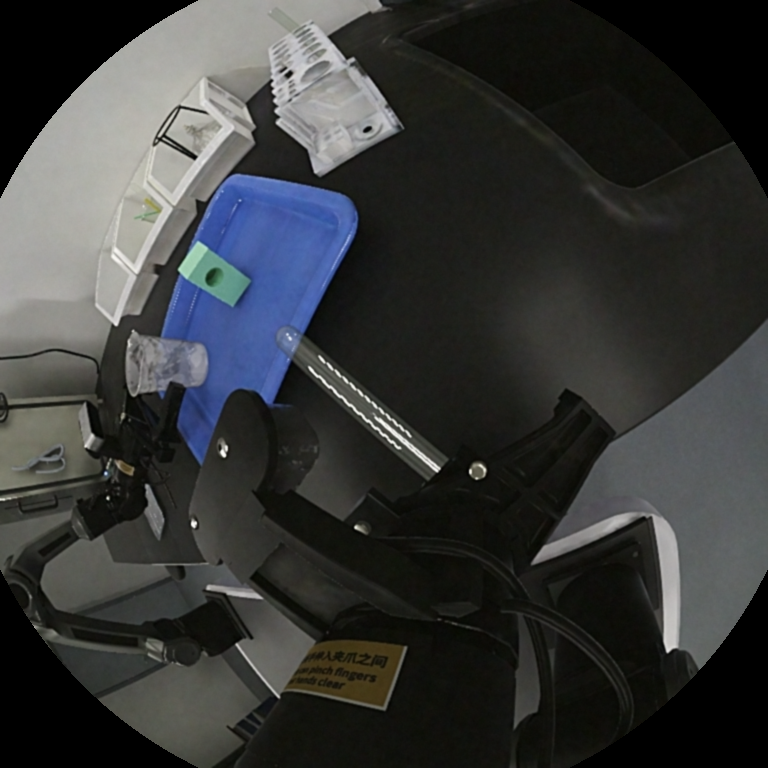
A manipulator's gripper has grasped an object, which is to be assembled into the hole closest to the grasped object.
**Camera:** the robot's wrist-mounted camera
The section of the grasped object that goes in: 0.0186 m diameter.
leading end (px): (279, 331)
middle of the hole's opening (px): (214, 277)
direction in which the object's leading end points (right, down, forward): [-0.75, -0.63, 0.18]
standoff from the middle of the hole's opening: 139 mm
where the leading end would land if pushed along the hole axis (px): (207, 270)
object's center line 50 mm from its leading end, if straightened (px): (325, 367)
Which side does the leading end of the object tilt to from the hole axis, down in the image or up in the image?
up
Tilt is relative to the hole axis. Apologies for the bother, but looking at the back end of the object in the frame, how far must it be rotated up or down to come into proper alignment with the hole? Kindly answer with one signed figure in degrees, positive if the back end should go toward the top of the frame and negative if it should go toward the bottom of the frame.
+3°
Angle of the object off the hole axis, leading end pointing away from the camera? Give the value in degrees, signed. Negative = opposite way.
-10
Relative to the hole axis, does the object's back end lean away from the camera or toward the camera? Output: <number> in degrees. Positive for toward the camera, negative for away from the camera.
-10
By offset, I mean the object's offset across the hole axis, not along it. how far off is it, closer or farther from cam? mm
closer, 12 mm
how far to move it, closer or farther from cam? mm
farther, 12 mm
